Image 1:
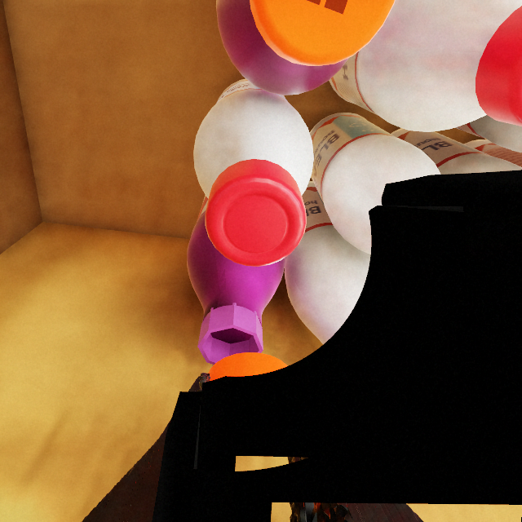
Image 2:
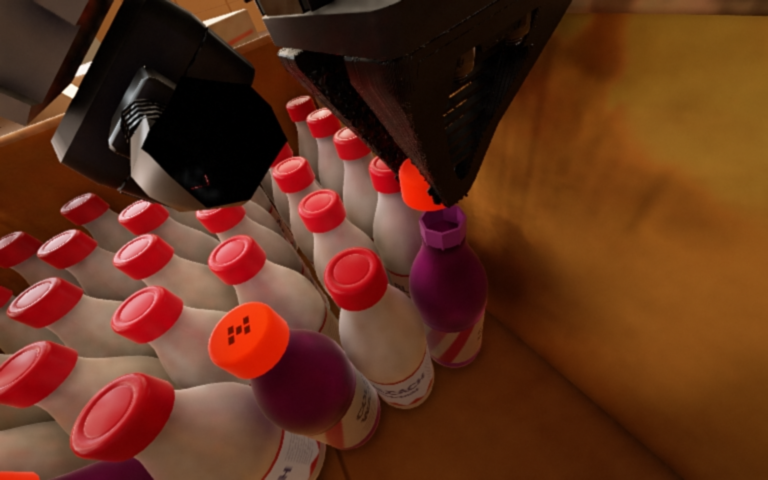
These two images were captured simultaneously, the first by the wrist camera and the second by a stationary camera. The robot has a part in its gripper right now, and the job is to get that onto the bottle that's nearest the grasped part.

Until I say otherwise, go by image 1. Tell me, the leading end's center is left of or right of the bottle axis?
right
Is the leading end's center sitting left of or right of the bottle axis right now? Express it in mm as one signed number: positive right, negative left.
+7.5
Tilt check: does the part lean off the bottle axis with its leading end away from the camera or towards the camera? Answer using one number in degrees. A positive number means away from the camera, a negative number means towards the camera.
-1
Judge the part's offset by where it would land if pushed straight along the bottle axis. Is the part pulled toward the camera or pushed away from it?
pushed
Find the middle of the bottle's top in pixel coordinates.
(230, 348)
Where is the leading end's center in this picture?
(250, 381)
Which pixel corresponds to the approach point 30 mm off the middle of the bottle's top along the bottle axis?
(225, 425)
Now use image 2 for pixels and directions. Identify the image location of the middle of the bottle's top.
(442, 217)
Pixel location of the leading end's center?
(431, 191)
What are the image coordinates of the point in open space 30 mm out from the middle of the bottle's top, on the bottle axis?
(438, 169)
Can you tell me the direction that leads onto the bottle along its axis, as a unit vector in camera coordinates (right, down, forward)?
[0.21, 0.67, 0.71]
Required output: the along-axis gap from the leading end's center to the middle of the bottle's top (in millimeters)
13.4
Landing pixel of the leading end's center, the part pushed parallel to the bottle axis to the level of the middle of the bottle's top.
(433, 210)
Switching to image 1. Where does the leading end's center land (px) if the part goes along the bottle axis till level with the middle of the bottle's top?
(250, 351)
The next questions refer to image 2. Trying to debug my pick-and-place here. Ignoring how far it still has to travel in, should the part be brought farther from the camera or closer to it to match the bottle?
Closer
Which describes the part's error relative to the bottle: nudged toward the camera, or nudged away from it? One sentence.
It's nudged away from the camera.
